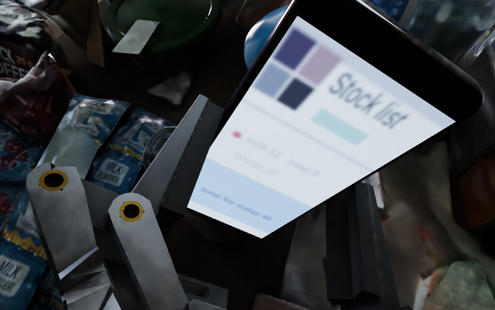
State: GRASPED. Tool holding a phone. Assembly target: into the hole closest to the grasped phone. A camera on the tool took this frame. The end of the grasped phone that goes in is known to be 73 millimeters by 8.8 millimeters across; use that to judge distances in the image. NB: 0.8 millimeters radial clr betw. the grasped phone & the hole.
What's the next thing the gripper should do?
Swing the phone's rear end 6° right and 7° up in the image, pivoting on its leading end. Twist it 3° counterclockwise, as seen from its rear end. Shift the phone 11.2 mm right and 13.2 mm down in the image. Then slide it straight in.
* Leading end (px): (218,218)
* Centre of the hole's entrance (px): (173,282)
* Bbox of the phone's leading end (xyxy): [172, 194, 258, 239]
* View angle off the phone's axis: 30°
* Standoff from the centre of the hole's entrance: 101.7 mm
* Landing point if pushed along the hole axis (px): (164,265)
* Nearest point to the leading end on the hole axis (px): (230,239)
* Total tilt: 9°
